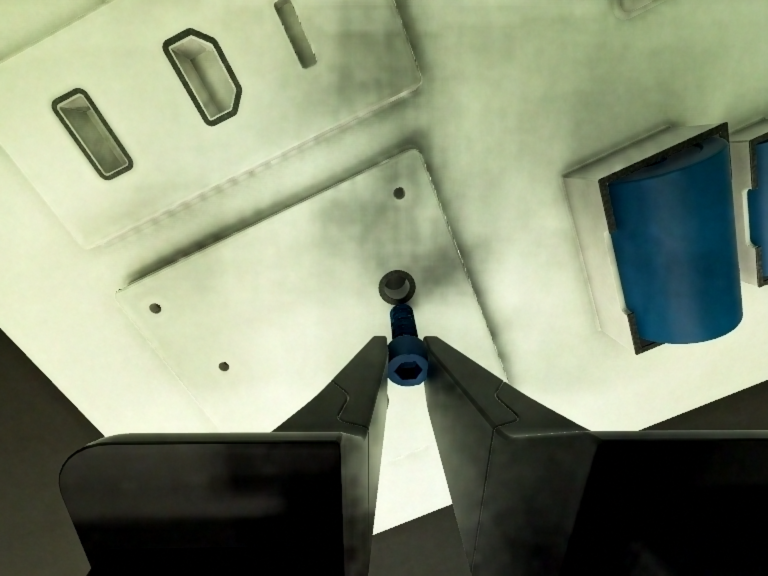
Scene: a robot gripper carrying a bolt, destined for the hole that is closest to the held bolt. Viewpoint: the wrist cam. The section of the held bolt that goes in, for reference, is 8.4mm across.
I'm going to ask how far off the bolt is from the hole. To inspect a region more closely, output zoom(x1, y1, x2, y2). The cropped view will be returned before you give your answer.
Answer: zoom(360, 260, 500, 400)
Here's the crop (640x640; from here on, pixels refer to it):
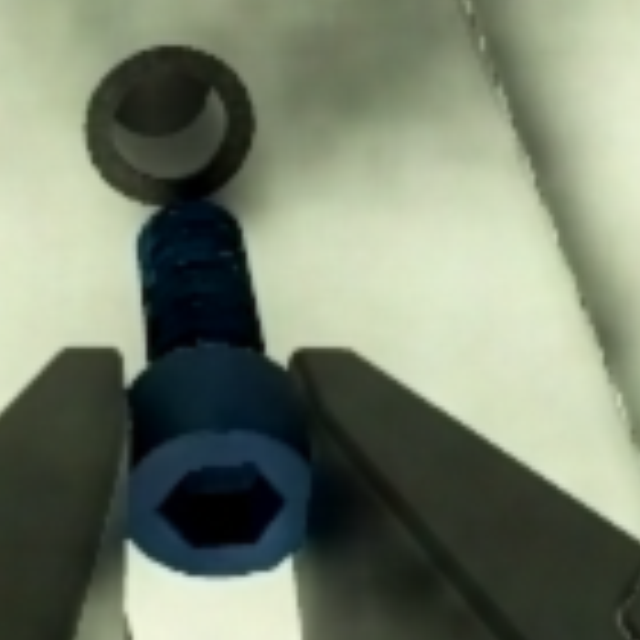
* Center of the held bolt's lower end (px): x=189, y=241
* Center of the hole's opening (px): x=169, y=127
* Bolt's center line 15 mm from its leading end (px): x=203, y=363
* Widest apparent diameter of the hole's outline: 116 px
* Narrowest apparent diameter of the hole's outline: 107 px
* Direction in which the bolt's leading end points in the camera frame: [-0.02, -0.50, 0.87]
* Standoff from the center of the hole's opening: 2.1 mm
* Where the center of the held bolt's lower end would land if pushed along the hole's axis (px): x=186, y=230
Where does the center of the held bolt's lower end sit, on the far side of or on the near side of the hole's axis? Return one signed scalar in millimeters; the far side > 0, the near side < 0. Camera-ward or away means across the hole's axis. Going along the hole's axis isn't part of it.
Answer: 8.6
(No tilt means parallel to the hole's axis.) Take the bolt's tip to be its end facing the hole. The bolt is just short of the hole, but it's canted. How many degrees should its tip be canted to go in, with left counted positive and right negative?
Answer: +6°
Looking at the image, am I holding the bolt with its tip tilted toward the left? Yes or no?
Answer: No
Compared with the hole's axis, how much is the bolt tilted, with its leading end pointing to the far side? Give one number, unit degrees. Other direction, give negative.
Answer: -9
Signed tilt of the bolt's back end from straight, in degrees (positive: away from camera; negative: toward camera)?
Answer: +9°
